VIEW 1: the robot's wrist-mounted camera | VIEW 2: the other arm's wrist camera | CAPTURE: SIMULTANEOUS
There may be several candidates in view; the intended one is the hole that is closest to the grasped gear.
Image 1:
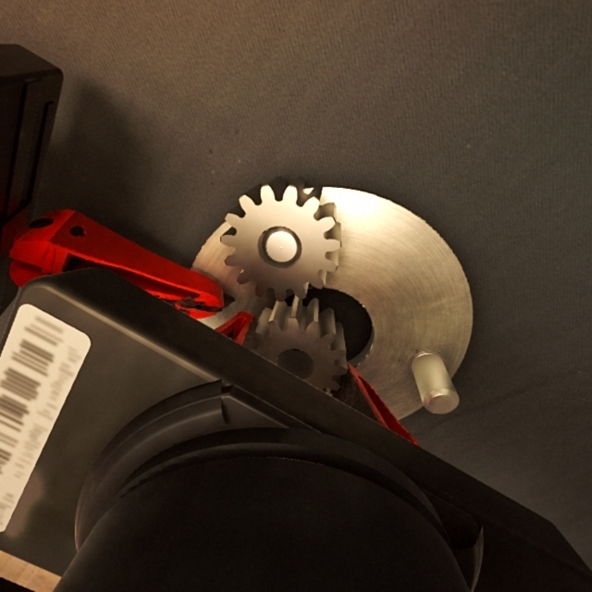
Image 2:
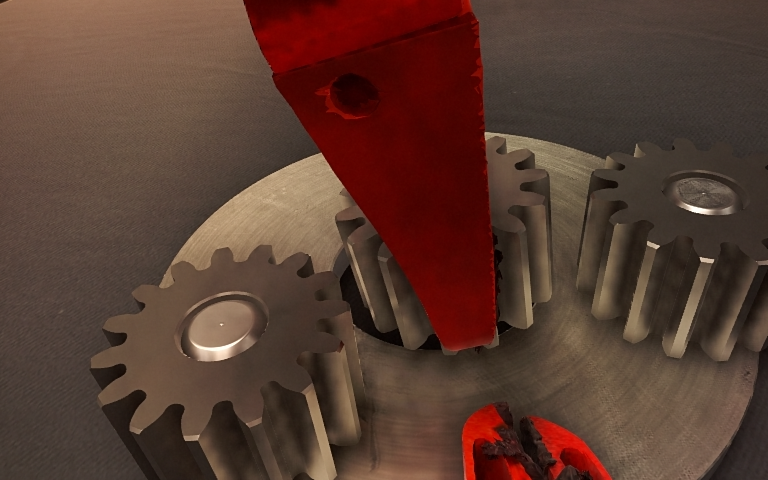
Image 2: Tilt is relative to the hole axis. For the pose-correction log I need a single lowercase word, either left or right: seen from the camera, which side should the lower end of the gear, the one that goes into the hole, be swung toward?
left
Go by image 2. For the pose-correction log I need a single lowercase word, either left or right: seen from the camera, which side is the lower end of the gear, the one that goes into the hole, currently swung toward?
right
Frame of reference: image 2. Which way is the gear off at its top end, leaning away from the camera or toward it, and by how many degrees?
Toward the camera, 2°
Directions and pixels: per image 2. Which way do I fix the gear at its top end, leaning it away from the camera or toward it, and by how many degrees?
Away from the camera, 2°
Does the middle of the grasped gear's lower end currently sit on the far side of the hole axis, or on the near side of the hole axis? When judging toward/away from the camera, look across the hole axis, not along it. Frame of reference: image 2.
near side
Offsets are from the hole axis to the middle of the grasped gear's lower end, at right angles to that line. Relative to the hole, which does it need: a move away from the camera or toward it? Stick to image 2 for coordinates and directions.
away
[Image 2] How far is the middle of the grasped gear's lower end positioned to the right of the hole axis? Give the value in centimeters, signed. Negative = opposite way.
0.49
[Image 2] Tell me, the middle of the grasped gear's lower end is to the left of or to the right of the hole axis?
right
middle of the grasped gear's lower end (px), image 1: (298, 336)
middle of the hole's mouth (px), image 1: (320, 335)
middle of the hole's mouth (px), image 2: (434, 267)
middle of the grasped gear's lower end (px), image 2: (455, 280)
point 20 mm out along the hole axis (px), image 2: (431, 200)
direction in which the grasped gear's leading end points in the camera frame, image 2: [0.21, 0.75, 0.63]
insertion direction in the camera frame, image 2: [0.09, 0.78, 0.62]
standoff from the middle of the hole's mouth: 0.43 cm
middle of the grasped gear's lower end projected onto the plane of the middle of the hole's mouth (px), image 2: (455, 294)
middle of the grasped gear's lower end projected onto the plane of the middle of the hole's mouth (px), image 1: (299, 331)
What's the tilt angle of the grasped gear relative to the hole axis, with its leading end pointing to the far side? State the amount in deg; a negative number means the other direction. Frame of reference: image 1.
7
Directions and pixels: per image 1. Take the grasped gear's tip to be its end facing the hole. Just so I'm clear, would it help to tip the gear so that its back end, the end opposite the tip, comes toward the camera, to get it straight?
No
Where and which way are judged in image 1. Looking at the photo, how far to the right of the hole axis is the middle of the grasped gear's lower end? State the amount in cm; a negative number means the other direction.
-1.04
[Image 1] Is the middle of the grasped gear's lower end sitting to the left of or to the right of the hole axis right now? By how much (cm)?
left, 1.04 cm
